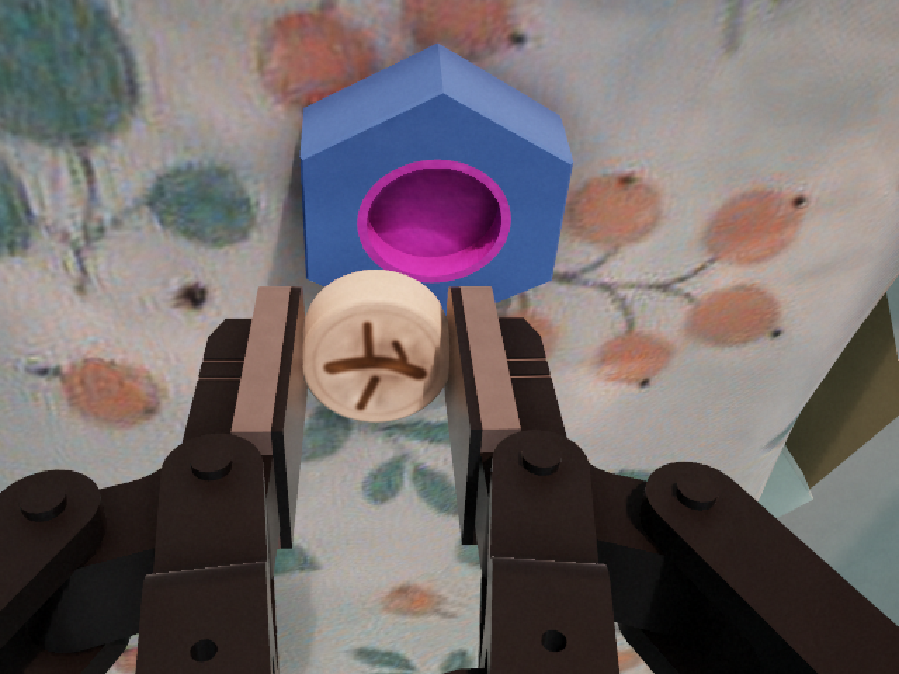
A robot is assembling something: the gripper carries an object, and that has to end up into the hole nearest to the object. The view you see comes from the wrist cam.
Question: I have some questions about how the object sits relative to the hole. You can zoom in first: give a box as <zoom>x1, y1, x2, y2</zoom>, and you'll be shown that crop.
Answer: <zoom>190, 80, 580, 470</zoom>
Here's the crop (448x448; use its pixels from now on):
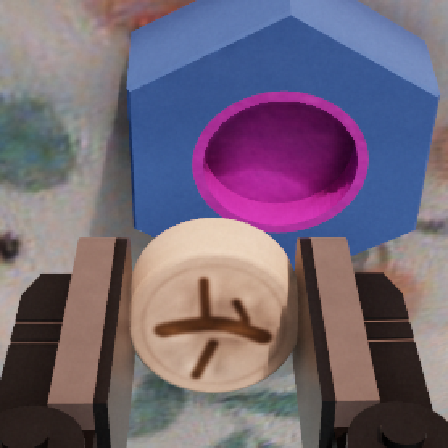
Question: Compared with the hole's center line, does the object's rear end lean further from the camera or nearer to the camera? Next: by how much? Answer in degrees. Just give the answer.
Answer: Nearer, 12°
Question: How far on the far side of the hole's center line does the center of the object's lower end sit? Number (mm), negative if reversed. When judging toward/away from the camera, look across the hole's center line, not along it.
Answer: -2
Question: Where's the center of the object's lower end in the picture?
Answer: (214, 288)
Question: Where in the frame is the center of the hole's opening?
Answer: (280, 166)
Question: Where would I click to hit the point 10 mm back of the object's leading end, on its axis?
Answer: (214, 326)
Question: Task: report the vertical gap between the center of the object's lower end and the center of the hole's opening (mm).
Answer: 31 mm
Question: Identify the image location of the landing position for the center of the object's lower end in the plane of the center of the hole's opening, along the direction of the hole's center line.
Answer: (211, 158)
